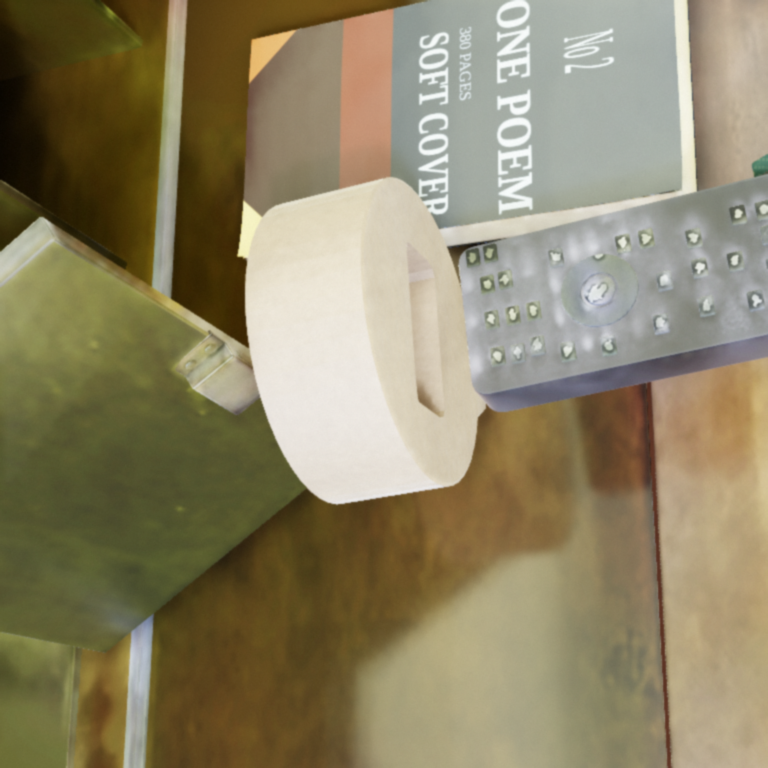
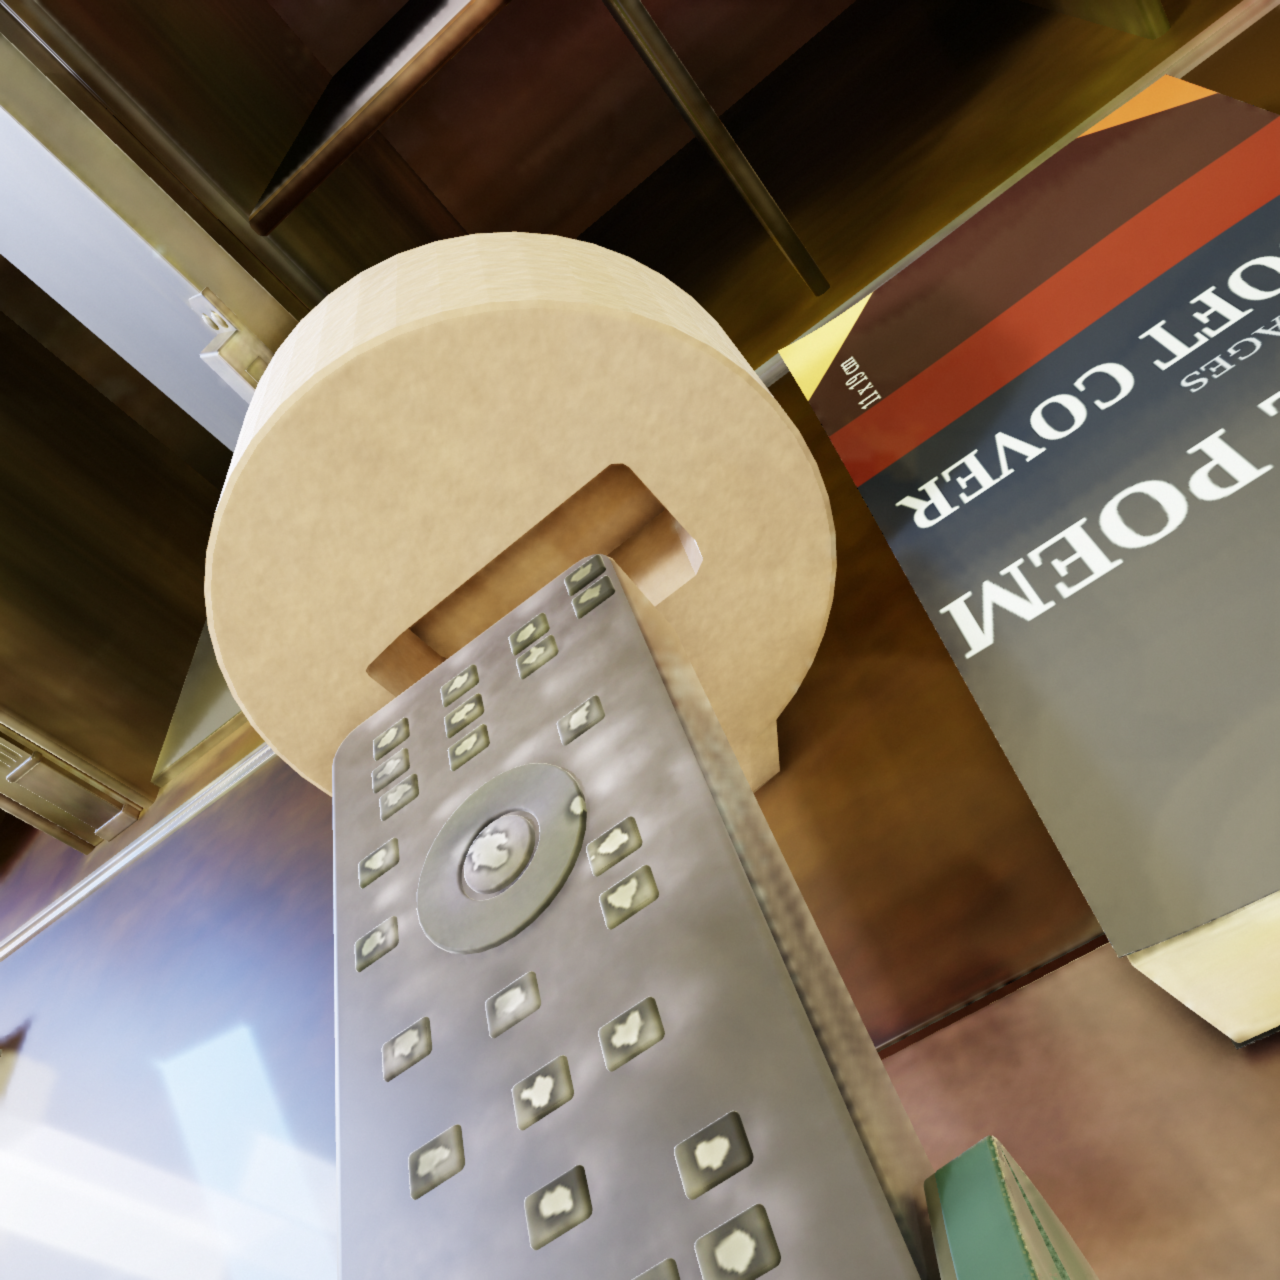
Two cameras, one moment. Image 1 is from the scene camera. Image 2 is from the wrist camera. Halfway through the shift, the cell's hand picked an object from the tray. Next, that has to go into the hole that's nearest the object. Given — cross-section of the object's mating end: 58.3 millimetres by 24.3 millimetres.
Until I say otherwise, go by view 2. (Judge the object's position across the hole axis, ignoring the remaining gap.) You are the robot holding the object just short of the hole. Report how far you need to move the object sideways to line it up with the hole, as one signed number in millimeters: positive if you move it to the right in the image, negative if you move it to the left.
+8 mm
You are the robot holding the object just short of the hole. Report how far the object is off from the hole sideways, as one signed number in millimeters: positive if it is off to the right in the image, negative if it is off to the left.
-8 mm
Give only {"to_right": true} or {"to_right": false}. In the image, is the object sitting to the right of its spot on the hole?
{"to_right": false}
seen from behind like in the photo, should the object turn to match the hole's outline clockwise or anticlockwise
anticlockwise
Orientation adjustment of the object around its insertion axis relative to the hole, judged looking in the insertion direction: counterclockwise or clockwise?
counterclockwise
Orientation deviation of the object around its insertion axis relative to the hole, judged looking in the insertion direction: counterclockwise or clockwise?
clockwise
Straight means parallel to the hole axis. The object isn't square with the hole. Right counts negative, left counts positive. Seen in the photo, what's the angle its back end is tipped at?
-3°
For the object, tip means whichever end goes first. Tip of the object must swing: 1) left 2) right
2
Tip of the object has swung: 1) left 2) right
1
